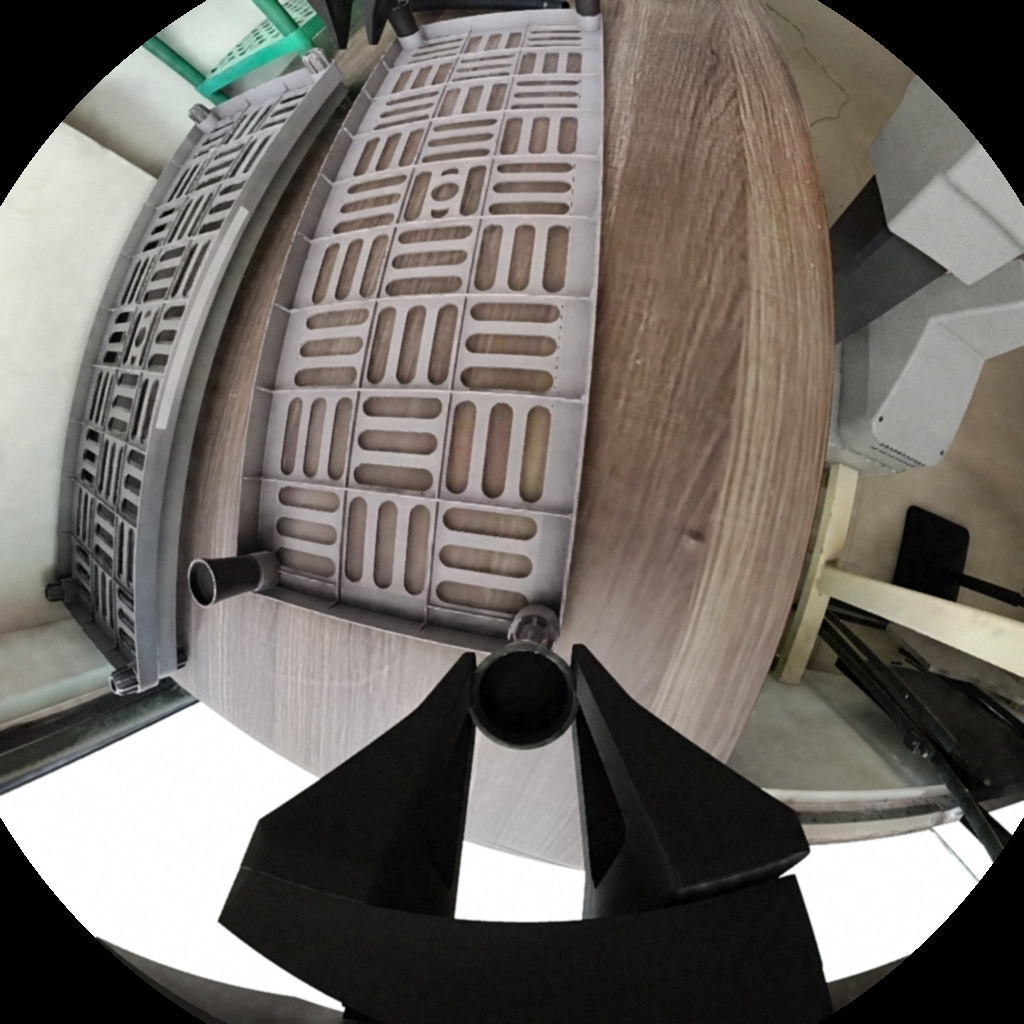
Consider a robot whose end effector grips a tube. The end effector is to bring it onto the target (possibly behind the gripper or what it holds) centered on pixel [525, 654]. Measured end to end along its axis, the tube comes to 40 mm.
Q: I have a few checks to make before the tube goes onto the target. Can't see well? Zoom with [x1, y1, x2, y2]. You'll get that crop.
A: [390, 570, 620, 800]
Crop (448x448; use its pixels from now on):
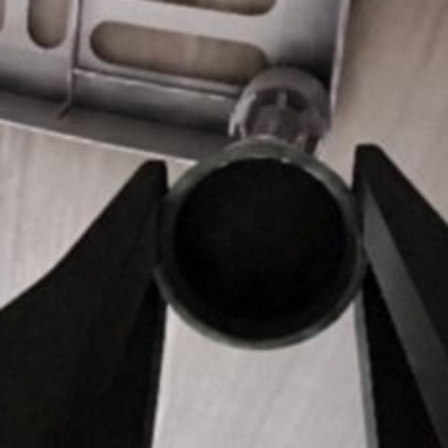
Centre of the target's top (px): (264, 165)
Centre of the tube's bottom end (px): (260, 199)
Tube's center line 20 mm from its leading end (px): (260, 221)
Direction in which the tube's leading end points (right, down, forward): [0.03, 0.22, 0.97]
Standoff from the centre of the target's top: 34.5 mm
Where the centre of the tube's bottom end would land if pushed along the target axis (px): (283, 136)
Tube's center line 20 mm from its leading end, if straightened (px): (241, 251)

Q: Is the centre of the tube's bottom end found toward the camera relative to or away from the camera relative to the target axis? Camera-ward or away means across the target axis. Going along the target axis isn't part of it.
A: Toward

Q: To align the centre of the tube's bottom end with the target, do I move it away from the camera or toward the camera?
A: Away

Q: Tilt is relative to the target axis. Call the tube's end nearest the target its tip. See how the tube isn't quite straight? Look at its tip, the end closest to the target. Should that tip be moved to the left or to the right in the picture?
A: Right

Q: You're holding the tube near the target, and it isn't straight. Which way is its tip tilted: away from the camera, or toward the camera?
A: away

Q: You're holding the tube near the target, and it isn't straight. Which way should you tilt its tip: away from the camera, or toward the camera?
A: toward
